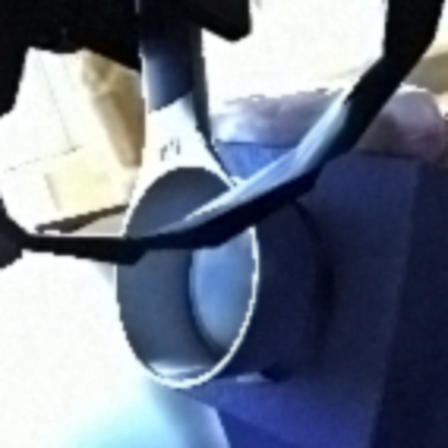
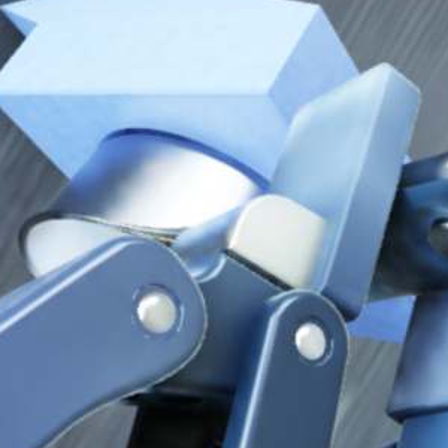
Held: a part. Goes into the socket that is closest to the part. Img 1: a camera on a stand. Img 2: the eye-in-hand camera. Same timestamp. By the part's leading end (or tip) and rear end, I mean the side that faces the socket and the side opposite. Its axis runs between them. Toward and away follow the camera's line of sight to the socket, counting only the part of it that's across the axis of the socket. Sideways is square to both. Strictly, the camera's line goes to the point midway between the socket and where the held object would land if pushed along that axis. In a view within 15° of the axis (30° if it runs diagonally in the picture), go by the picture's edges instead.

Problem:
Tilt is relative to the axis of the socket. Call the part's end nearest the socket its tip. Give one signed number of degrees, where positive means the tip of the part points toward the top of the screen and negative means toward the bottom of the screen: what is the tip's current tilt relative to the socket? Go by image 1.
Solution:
-2
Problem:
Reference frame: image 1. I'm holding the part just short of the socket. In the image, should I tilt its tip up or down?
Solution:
Up
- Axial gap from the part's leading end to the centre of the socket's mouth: 2.2 mm
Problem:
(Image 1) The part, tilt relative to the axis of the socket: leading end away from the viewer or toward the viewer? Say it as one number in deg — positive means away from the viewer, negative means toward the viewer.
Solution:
-1
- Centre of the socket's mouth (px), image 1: (256, 287)
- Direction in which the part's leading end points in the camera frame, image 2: [0.36, -0.77, 0.52]
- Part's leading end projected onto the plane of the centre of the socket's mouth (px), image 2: (211, 207)
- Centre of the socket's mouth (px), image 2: (211, 214)
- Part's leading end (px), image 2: (206, 215)
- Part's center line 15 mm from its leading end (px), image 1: (205, 275)
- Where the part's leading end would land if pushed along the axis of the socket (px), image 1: (251, 279)
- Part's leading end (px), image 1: (246, 279)
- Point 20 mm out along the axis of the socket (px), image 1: (203, 286)
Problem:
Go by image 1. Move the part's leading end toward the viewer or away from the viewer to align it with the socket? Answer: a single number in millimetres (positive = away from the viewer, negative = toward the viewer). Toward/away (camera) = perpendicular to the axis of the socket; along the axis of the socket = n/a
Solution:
-2.1
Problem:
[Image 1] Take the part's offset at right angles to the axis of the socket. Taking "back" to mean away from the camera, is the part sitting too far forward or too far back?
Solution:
too far back
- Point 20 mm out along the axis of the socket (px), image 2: (166, 288)
